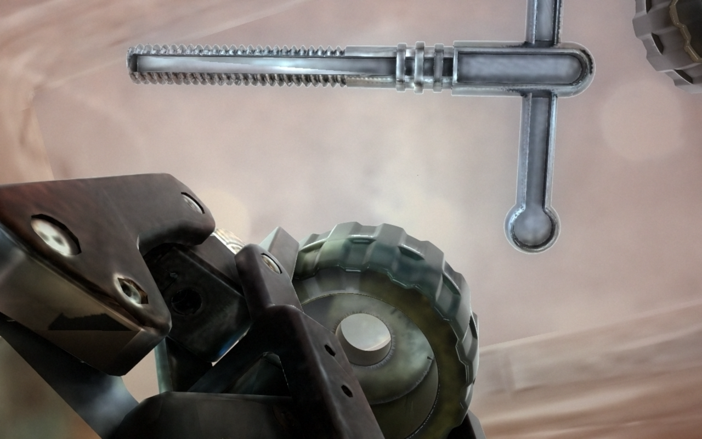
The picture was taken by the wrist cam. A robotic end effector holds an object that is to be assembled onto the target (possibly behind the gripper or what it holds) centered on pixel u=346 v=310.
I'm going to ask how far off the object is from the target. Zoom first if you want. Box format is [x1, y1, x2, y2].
[190, 79, 550, 439]
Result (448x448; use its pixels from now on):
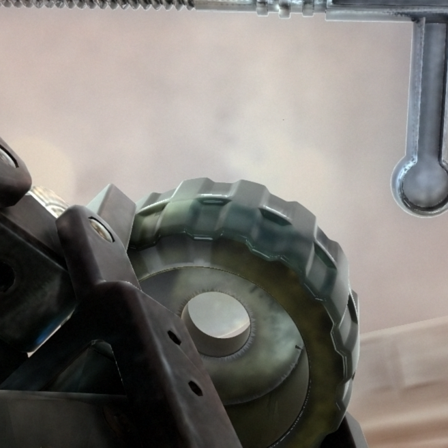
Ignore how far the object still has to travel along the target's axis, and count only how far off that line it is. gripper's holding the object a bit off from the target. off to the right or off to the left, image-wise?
to the right
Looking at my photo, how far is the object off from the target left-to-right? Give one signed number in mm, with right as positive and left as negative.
+7 mm
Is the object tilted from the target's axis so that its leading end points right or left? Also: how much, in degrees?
Right, 4 deg
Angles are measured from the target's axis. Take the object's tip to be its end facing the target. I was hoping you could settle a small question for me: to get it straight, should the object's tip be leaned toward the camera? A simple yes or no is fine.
No
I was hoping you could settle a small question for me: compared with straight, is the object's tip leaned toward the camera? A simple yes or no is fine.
Yes
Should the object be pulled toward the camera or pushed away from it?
pulled
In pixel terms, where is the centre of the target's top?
(194, 288)
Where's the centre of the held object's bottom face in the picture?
(221, 305)
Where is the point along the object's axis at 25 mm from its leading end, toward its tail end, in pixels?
(204, 357)
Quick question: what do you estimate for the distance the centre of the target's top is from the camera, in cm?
20.1 cm
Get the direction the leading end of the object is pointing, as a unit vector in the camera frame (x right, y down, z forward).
[0.16, -0.26, 0.95]
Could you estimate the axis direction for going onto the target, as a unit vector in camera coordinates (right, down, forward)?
[0.07, -0.19, 0.98]
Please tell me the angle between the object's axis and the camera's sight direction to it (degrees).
25 deg
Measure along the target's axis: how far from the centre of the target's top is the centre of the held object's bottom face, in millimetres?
6 mm
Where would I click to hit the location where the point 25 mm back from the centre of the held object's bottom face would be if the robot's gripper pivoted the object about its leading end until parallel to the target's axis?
(215, 348)
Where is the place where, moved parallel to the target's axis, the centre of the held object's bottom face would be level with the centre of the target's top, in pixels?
(222, 297)
